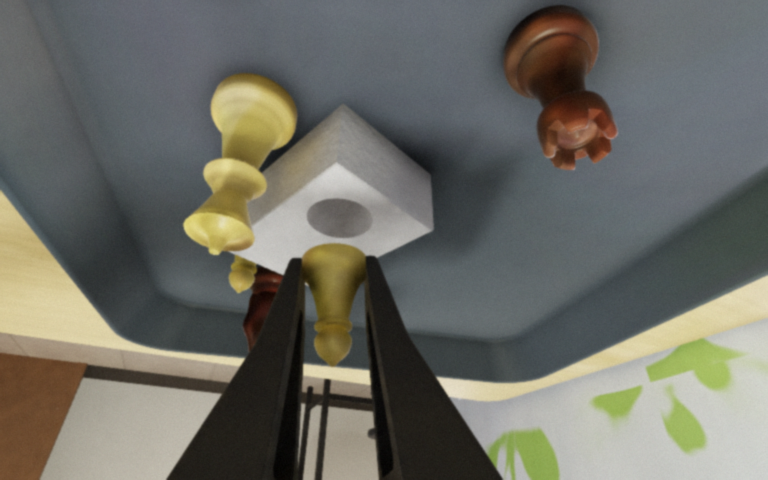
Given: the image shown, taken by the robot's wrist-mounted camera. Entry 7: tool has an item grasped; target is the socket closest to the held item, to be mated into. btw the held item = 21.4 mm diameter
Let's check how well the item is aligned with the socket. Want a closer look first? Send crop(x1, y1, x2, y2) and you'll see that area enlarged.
crop(230, 120, 510, 400)
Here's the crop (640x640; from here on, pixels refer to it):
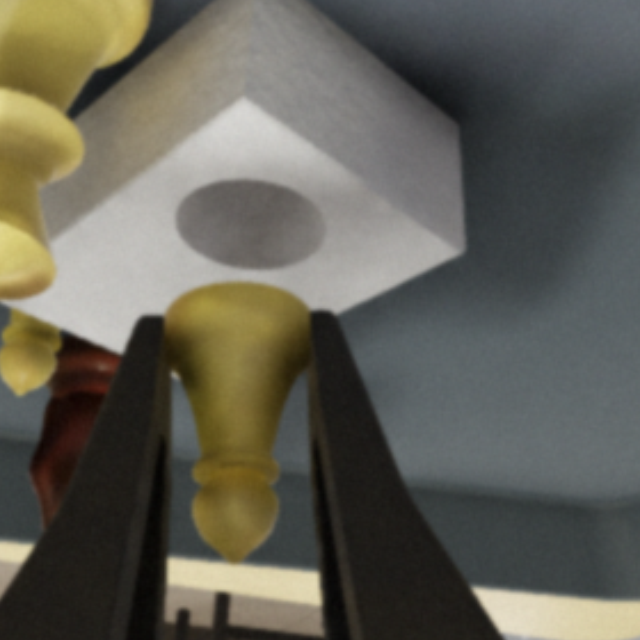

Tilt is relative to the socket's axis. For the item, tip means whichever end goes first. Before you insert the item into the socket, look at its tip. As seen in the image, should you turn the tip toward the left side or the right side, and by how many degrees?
The right side, 4 degrees

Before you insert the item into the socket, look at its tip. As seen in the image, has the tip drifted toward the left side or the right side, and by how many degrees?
The left side, 4 degrees

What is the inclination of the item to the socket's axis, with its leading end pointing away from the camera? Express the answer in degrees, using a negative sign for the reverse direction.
+1
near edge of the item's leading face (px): (243, 279)
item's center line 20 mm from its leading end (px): (236, 452)
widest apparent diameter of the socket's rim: 152 px
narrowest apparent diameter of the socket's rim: 89 px
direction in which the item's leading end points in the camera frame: [-0.05, -0.83, 0.56]
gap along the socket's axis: 17 mm
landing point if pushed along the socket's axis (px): (249, 226)
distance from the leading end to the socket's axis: 0 mm
